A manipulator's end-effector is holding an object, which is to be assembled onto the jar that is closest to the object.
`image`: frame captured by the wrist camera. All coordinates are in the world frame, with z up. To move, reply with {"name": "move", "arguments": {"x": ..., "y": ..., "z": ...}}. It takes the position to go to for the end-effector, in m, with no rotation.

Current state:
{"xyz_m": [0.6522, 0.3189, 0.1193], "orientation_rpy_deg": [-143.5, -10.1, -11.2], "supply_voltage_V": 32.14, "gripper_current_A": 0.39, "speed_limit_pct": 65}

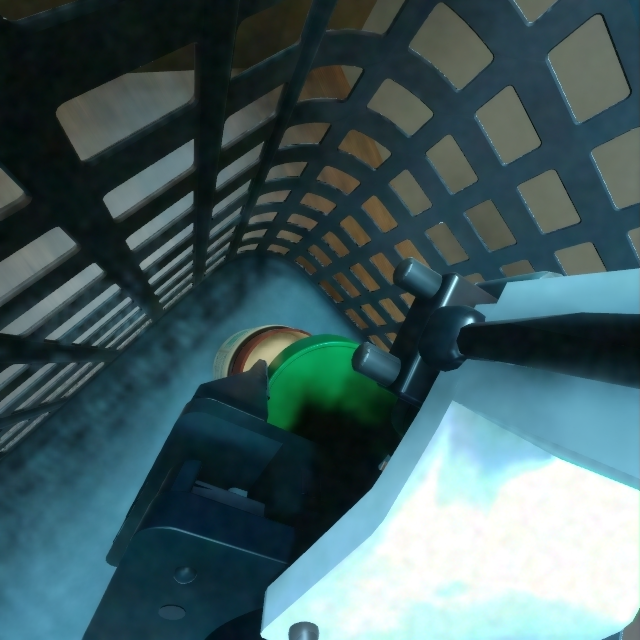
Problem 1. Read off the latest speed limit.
65%
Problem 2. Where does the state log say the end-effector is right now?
[0.6522, 0.3189, 0.1193]
